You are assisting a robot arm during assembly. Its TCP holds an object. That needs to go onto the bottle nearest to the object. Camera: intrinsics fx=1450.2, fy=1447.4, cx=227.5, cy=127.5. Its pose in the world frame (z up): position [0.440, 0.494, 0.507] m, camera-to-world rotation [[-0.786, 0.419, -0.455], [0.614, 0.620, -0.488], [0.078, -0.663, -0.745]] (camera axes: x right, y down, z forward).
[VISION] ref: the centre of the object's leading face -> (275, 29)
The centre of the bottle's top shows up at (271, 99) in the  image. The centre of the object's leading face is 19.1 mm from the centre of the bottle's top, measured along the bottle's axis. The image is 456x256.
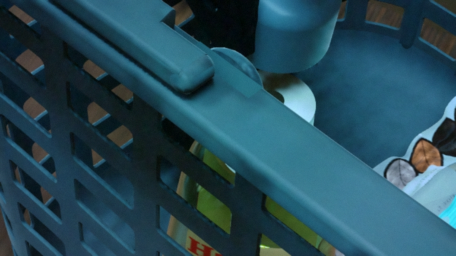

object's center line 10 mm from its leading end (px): (281, 8)
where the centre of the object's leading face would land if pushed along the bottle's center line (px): (269, 73)
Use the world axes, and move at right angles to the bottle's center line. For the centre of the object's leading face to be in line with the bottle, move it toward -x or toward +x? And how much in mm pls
+x, 6.5 mm
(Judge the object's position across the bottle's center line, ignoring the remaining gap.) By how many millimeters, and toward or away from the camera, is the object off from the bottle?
11.2 mm away from the camera.
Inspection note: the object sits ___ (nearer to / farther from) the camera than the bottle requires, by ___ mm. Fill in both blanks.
Farther from, 11.2 mm
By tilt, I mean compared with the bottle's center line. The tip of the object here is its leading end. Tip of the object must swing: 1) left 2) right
2
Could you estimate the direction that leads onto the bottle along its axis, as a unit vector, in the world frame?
[0.00, 0.00, -1.00]
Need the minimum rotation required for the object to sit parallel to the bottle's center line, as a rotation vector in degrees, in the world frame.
[7, 0, 0]
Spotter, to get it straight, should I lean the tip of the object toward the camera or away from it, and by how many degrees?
Toward the camera, 5°
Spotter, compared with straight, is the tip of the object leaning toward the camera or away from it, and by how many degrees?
Away from the camera, 5°
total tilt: 7°
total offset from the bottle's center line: 11.3 mm
